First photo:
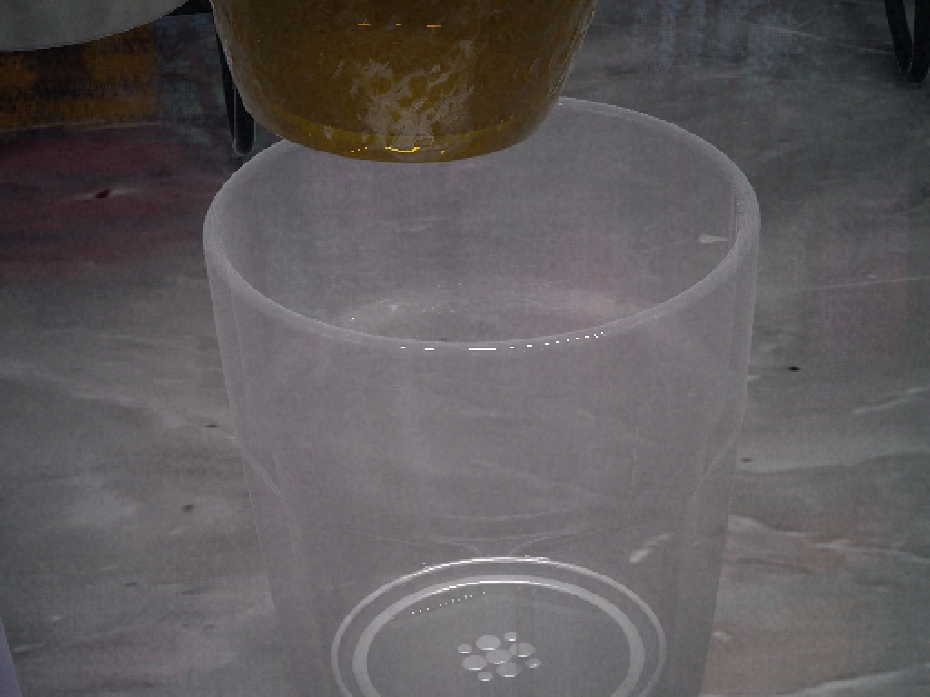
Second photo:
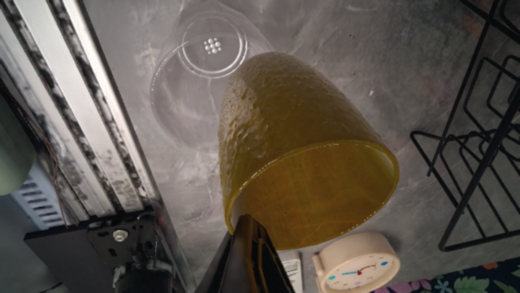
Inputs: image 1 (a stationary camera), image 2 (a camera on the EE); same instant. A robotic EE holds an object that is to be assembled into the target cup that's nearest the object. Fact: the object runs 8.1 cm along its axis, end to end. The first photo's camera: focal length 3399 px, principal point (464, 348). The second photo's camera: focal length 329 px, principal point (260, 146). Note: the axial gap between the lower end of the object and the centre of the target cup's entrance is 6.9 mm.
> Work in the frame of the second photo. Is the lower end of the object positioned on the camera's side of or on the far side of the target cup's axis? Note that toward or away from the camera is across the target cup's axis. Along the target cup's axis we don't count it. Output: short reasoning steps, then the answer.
The second photo: leading end at (268, 88), target cup at (223, 101)
The first photo: leading end at (396, 102), target cup at (480, 211)
Let g be the gap along the axis, d the offset away from the second photo's camera, and s the offset to the right in the second photo
s ≈ 27.3 mm
In the second photo it looks -2.6 mm out along the axis: 0.53 g + 0.84 d - 0.11 s = -2.6
In the first photo it looks 17.4 mm out along the axis: 0.89 g + 0.15 d + 0.44 s = 17.4
Solving: g = 6.7 mm, d = -3.7 mm
Answer: camera's side
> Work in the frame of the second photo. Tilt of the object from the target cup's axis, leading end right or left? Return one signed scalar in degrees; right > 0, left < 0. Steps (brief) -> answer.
Leading end at (268, 88)
50 mm back along its center line: (292, 151)
If it were straight, that would be at (290, 143)
The difference has a component of 1.4 px right
At about 2.15 px/mm, that's 1.4 / 2.15 = 0.7 mm
Its tail end leans asin(0.7 / 50) = 1° that way, so its leading end points left
Answer: -1
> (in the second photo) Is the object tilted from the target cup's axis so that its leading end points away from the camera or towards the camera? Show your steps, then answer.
If it were straight, the object would be seen about 32° from end-on
It's seen about 38° from end-on
Its tail end leans 38 - 32 = 6° away from the camera, so its leading end points towards the camera
Answer: towards
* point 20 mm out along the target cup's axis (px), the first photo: (476, 90)
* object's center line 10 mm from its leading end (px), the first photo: (399, 42)
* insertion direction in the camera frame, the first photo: [0.04, 0.87, 0.50]
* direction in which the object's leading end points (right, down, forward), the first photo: [-0.06, 0.89, 0.45]
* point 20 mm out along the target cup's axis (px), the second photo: (226, 120)
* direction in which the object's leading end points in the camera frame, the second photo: [-0.22, -0.70, 0.68]
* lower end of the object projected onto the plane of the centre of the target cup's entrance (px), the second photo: (265, 83)
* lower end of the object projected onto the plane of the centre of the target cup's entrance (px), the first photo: (398, 142)
